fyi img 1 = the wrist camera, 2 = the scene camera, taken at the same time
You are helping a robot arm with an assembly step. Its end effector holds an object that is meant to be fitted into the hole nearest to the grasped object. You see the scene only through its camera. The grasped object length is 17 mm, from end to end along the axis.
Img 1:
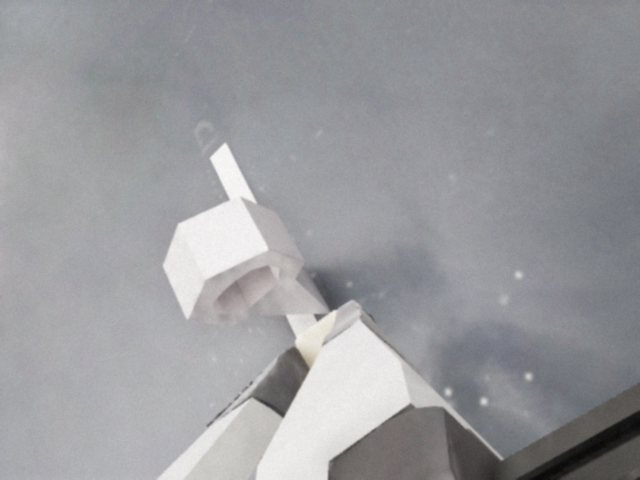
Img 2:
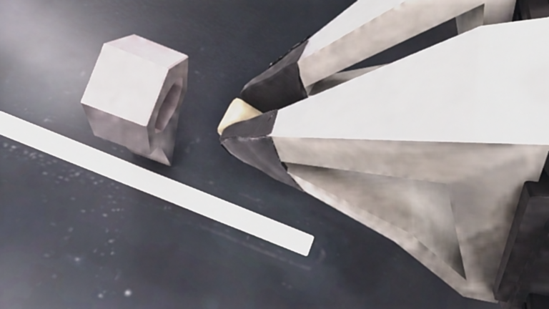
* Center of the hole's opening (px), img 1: x=247, y=290
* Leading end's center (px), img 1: x=318, y=322
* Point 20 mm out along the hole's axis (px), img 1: x=280, y=356
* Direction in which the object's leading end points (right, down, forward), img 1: [-0.52, -0.82, 0.26]
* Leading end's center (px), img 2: x=225, y=114
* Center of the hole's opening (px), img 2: x=169, y=105
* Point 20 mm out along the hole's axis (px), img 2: x=230, y=128
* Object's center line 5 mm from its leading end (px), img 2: x=238, y=121
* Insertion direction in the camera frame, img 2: [-0.93, -0.35, -0.09]
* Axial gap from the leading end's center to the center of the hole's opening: 16 mm
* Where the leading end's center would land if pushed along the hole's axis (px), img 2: x=181, y=97
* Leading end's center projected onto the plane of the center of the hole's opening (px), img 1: x=290, y=272
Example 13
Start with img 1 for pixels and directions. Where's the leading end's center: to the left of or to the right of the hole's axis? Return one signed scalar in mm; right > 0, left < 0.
12
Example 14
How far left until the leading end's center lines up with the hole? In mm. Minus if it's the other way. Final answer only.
12
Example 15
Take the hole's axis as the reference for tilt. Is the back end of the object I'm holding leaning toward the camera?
No.
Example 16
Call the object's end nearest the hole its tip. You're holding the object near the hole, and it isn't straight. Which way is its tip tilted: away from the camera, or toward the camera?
toward
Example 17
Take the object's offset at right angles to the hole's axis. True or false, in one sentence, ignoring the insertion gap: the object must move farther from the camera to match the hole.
False, it must not move farther from the camera.
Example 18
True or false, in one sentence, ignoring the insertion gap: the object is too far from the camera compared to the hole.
True, it is too far from the camera.
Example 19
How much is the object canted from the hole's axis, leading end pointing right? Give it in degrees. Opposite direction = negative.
-3
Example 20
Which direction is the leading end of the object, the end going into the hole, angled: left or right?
left
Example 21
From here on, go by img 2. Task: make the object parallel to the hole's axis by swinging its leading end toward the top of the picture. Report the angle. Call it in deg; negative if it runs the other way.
-10
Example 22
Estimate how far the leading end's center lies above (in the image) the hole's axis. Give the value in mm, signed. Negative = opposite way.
4
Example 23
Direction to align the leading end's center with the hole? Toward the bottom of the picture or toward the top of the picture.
Down
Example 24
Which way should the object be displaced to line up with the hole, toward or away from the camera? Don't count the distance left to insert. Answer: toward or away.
toward
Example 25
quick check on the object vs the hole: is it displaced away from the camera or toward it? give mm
away from the camera, 11 mm
